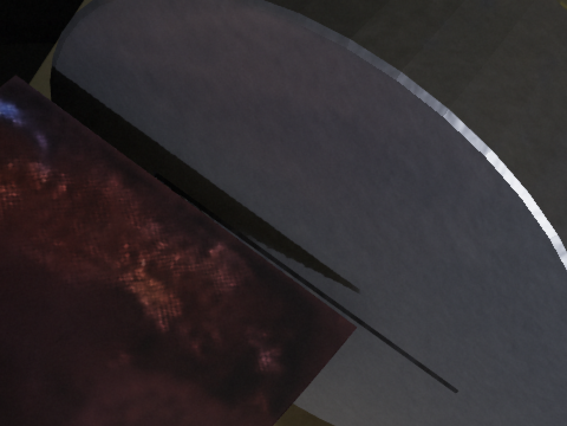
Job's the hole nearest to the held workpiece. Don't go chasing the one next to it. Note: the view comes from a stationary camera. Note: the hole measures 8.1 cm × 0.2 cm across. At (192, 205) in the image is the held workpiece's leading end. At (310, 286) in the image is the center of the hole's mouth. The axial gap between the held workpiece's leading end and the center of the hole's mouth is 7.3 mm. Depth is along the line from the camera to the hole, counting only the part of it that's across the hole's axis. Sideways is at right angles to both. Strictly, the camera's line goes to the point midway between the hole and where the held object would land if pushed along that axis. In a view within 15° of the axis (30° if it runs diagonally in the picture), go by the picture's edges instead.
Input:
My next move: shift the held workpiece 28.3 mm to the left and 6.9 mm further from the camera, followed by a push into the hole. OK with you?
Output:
Not yet. That move goes the wrong way. Shift the held workpiece 28.3 mm to the right and 6.9 mm further from the camera. Then slide it straight in.

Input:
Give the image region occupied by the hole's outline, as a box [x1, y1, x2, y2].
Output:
[153, 174, 458, 391]

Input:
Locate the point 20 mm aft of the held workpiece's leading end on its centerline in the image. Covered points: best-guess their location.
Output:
(122, 274)

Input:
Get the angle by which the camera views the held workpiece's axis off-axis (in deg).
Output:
63

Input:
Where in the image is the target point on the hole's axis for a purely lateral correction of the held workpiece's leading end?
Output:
(292, 309)

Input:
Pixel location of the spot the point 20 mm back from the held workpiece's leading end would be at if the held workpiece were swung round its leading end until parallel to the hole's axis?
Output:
(123, 274)

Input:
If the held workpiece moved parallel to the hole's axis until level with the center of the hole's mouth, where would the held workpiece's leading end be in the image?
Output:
(215, 182)

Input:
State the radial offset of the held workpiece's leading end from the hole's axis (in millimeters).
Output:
29.2
